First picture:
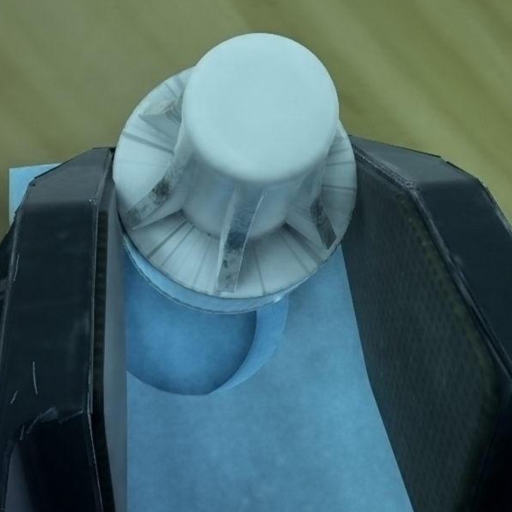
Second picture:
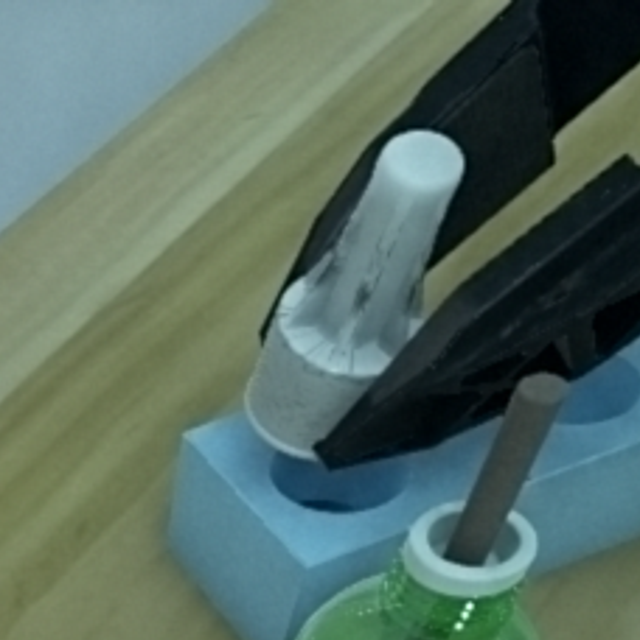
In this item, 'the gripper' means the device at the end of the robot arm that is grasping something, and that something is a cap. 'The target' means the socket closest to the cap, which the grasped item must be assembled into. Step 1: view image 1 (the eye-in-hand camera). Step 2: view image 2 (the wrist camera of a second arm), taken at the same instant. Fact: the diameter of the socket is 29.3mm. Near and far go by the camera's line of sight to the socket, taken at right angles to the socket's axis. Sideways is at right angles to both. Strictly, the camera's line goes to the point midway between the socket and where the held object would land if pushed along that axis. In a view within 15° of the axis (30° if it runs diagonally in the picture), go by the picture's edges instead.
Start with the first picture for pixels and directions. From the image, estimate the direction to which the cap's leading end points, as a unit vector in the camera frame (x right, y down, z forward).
[-0.05, 0.19, 0.98]

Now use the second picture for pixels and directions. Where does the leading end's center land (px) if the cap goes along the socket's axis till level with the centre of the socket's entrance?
[296, 474]

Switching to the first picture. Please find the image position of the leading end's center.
[224, 206]

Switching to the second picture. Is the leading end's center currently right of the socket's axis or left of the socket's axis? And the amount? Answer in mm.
left, 8.6 mm

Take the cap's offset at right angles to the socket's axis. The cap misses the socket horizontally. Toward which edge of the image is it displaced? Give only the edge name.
left

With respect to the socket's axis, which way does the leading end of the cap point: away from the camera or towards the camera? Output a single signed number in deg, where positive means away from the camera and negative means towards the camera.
+6.1

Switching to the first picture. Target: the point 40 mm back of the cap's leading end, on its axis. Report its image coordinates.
[259, 112]

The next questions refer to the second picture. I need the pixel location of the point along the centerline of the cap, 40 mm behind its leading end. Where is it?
[416, 174]

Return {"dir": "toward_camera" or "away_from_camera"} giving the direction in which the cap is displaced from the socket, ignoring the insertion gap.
{"dir": "toward_camera"}

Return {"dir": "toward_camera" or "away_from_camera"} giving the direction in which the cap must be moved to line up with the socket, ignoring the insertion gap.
{"dir": "away_from_camera"}

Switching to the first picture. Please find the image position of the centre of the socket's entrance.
[192, 292]

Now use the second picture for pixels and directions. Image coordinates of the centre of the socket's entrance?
[339, 468]

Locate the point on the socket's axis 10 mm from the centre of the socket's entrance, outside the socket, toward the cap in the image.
[354, 421]

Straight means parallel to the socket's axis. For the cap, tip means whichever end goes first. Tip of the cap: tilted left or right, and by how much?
Left by 9.2°

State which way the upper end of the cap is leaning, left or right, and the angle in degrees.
Right, 9.2 degrees

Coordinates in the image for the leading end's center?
[313, 407]

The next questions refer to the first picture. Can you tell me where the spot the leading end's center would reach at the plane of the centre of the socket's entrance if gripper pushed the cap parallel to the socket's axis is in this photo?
[202, 232]
